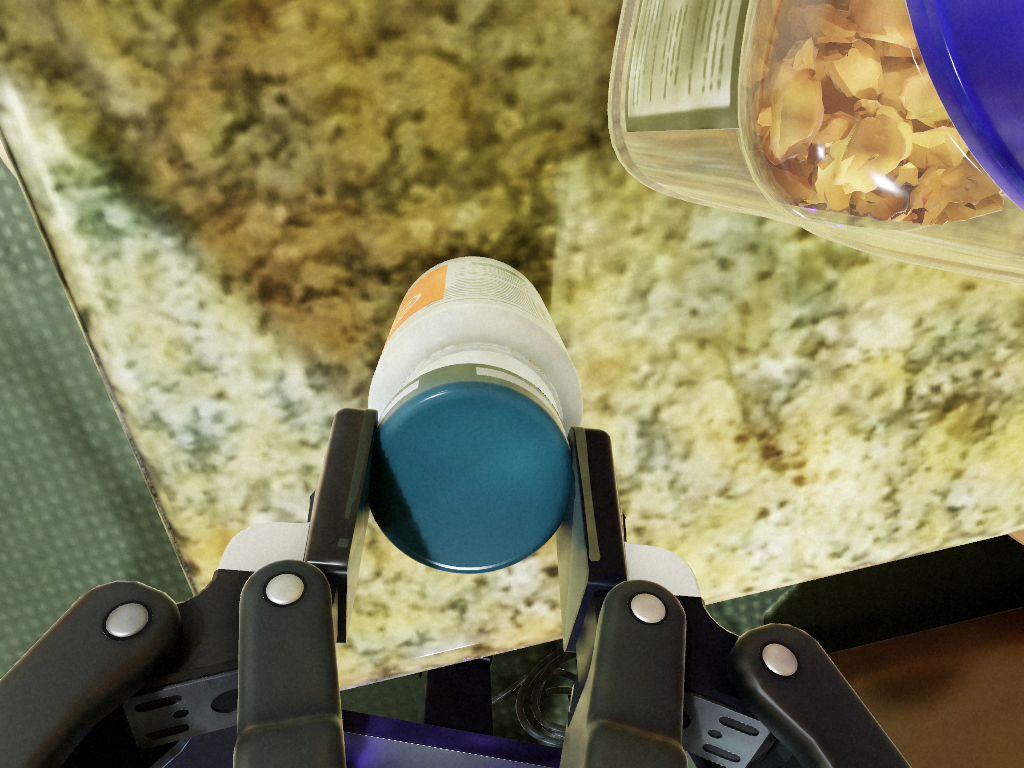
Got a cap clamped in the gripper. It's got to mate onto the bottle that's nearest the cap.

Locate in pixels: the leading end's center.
(469,455)
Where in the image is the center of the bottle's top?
(478,451)
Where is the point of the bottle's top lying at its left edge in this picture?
(387,455)
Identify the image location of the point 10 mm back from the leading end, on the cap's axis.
(470,476)
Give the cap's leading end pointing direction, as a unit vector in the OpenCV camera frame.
[-0.06, -0.31, 0.95]
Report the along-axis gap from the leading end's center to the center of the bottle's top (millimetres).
3 mm
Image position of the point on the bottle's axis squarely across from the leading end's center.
(478,457)
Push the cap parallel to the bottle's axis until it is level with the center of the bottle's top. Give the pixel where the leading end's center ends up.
(469,450)
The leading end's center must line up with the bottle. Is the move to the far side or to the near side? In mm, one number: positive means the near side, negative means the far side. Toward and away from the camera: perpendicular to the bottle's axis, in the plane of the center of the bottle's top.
0
